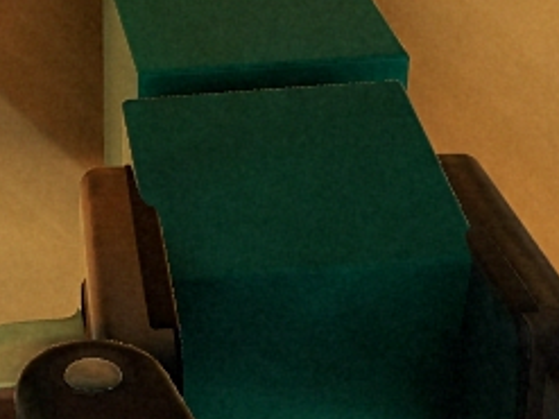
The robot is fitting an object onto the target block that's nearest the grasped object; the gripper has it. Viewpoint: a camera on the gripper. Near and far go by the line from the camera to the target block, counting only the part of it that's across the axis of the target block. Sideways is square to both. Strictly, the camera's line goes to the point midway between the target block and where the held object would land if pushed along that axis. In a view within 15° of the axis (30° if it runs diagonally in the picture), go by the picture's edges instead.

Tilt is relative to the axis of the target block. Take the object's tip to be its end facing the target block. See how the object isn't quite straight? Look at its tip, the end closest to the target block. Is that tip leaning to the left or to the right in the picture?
Right

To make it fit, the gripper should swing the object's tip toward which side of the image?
Left

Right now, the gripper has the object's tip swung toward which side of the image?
Right

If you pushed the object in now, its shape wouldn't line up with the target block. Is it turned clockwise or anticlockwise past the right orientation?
It's turned anticlockwise past it.

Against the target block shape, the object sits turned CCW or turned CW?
CCW

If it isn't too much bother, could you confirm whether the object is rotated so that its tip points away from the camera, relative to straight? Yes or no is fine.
No

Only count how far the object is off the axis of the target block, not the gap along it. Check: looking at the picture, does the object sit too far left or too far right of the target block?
Too far left

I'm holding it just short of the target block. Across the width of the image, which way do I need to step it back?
To the right.

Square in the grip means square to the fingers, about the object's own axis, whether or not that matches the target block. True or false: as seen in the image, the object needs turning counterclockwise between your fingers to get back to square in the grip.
False

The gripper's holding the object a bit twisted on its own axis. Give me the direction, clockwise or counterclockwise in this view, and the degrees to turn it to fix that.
Clockwise, 2°
